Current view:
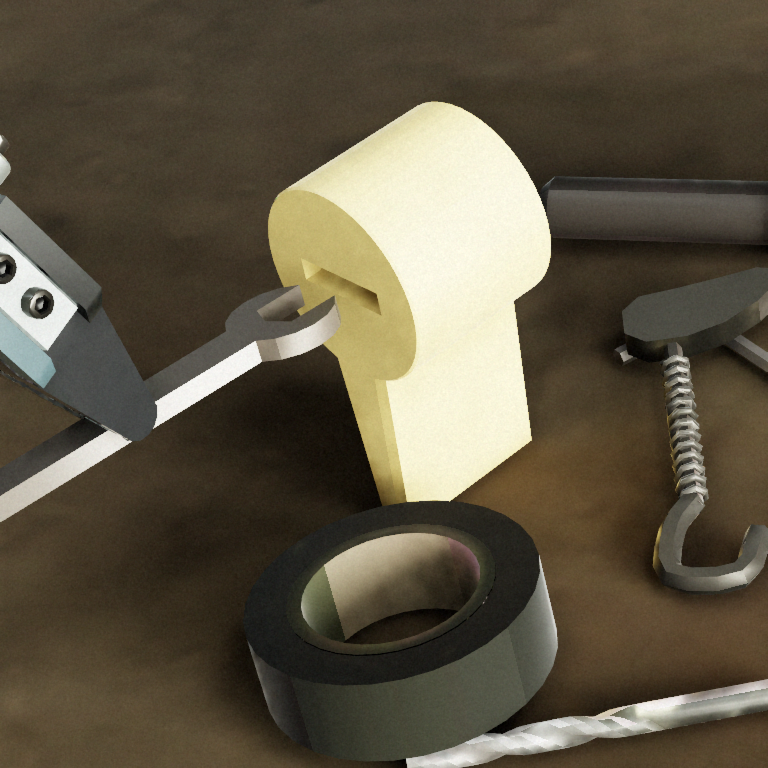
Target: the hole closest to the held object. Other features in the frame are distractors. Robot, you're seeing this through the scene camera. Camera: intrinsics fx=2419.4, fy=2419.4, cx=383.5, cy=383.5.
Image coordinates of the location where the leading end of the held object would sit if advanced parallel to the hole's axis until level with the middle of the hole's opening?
(344, 283)
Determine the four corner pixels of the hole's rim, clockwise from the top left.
(300, 258), (376, 293), (381, 315), (306, 279)
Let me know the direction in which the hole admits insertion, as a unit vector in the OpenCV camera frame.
[0.72, -0.51, 0.47]
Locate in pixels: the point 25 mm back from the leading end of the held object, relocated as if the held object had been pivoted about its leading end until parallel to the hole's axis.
(222, 365)
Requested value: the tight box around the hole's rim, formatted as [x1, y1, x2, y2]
[300, 258, 381, 315]
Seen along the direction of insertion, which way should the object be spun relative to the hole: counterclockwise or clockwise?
It should be spun clockwise.
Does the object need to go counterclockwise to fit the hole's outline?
No
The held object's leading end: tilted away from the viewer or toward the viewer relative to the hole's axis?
Away
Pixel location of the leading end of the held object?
(319, 300)
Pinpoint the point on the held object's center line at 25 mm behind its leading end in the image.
(222, 359)
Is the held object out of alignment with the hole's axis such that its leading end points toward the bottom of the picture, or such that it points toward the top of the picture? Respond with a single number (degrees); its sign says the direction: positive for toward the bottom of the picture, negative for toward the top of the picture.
2
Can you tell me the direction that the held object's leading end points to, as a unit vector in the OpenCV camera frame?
[0.73, -0.47, 0.50]
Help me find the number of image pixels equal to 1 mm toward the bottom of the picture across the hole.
5.1
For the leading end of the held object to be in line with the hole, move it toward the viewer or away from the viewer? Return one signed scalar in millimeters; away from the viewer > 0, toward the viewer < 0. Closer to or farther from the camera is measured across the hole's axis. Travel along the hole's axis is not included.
2.1
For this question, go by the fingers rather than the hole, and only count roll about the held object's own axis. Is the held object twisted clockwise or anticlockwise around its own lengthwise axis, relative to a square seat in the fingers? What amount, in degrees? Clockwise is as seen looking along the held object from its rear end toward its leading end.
0°
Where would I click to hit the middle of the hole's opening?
(340, 286)
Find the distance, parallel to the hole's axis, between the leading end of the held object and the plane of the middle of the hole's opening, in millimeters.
6.6 mm
